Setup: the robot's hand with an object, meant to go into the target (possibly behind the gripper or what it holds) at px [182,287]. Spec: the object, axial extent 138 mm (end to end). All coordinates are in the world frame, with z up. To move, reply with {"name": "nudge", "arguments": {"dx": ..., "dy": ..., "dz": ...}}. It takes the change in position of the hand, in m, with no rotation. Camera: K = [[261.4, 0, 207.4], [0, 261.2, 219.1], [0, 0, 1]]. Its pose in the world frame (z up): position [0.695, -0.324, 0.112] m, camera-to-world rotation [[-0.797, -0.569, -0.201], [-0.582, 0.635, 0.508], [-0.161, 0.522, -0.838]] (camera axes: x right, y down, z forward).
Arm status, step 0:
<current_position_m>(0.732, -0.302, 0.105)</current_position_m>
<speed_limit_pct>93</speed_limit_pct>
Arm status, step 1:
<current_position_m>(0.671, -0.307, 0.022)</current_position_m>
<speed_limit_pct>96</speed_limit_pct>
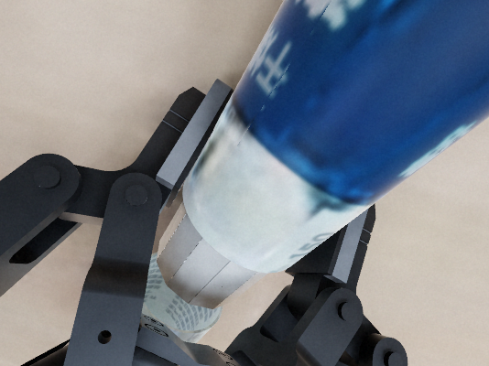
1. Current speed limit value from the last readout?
96%
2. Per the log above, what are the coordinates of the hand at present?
(0.671, -0.307, 0.022)
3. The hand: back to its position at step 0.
{"name": "nudge", "arguments": {"dx": 0.061, "dy": 0.005, "dz": 0.083}}
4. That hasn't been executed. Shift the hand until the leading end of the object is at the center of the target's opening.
{"name": "nudge", "arguments": {"dx": -0.003, "dy": 0.022, "dz": -0.003}}
